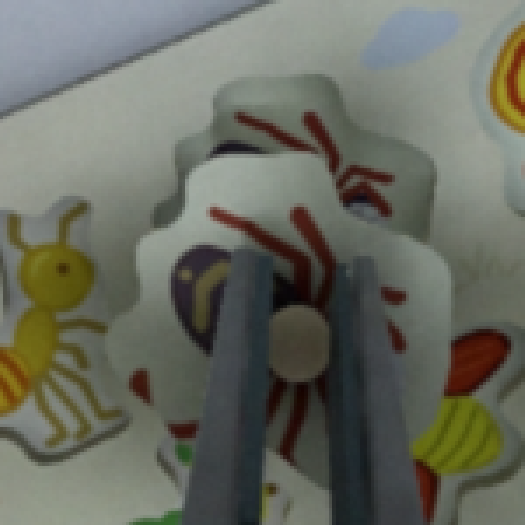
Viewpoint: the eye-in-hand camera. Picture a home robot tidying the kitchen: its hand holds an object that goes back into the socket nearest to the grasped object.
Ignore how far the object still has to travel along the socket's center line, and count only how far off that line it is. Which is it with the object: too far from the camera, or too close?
Too far from the camera, 6.9 mm.
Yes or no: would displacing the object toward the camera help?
Yes
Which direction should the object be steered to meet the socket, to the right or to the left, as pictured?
It should be steered to the right.
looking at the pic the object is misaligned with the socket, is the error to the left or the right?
to the left
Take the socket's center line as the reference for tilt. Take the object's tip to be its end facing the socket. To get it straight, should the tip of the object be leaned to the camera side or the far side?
Lean it 19° to the camera side.
